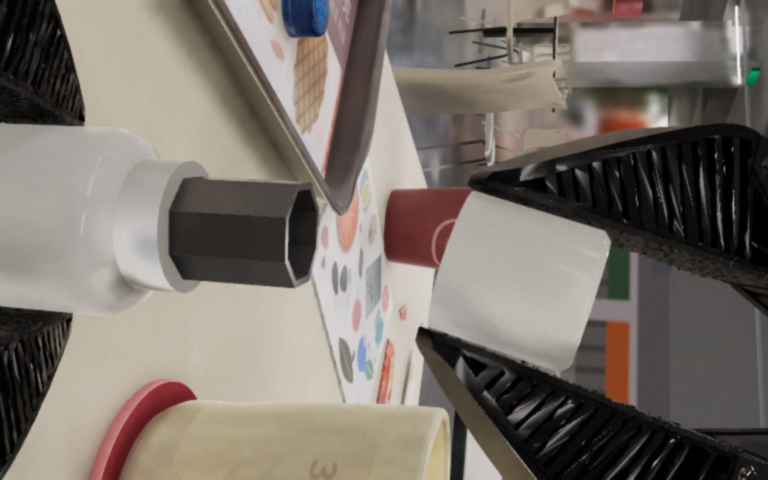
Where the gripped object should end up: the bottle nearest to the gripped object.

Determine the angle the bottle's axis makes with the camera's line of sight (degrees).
71°
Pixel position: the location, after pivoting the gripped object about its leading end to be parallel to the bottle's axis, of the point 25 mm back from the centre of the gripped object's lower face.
[588, 268]
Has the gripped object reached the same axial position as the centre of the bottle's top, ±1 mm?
no
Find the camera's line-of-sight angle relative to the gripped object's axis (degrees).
83°
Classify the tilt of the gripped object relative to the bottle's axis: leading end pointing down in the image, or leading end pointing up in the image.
up
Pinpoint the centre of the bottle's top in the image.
[303, 234]
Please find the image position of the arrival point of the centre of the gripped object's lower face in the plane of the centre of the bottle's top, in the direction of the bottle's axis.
[301, 249]
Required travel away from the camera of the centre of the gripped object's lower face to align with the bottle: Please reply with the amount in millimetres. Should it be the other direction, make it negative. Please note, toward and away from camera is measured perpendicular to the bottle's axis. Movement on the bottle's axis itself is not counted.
0.5
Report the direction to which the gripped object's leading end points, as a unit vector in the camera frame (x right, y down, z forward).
[-0.93, -0.31, 0.21]
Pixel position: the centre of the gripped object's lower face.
[452, 259]
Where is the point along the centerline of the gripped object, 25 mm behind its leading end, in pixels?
[582, 301]
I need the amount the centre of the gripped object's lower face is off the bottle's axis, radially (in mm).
2.9 mm
